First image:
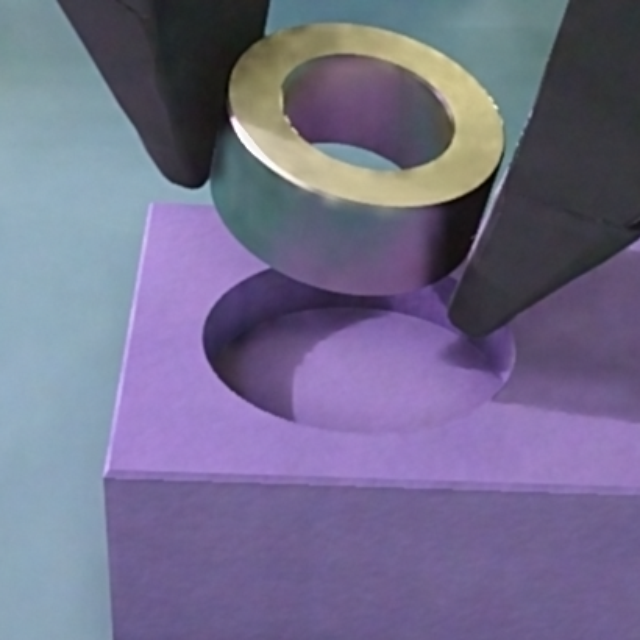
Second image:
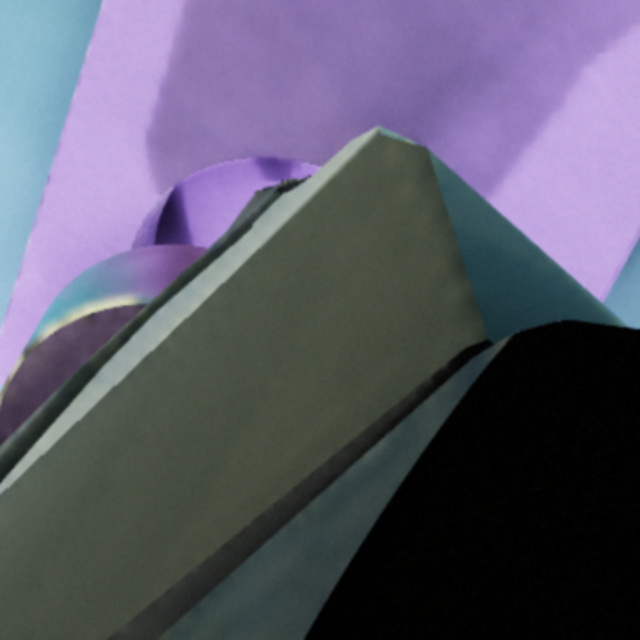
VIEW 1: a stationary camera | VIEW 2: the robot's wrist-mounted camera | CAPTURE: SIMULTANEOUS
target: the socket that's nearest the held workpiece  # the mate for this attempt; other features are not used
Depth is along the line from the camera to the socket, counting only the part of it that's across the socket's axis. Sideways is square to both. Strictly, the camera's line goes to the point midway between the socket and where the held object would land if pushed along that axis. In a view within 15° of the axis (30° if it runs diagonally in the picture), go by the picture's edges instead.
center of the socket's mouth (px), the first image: [359, 338]
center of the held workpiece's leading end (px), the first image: [344, 200]
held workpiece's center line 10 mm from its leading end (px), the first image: [367, 114]
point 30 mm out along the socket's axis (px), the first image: [377, 41]
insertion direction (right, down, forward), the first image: [-0.06, 0.77, 0.63]
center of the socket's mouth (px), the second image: [285, 321]
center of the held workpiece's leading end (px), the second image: [183, 393]
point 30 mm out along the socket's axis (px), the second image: [143, 536]
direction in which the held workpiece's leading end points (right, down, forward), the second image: [0.17, -0.24, 0.96]
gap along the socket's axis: 12.6 mm
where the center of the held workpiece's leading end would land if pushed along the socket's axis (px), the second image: [238, 318]
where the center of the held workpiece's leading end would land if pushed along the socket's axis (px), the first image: [339, 315]
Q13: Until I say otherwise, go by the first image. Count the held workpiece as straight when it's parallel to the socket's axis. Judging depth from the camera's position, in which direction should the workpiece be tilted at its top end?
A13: Away from the camera's position
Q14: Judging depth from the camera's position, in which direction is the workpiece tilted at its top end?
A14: Toward the camera's position
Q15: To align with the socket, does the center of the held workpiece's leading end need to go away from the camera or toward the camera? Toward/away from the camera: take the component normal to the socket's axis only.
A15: toward
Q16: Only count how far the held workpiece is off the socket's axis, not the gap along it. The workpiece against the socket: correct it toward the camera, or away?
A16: toward the camera
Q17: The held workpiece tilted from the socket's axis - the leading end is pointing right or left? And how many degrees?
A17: left, 9°
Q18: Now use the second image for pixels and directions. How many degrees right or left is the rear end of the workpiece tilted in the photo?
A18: 9° right.
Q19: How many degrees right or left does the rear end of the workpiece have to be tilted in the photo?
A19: 9° left.
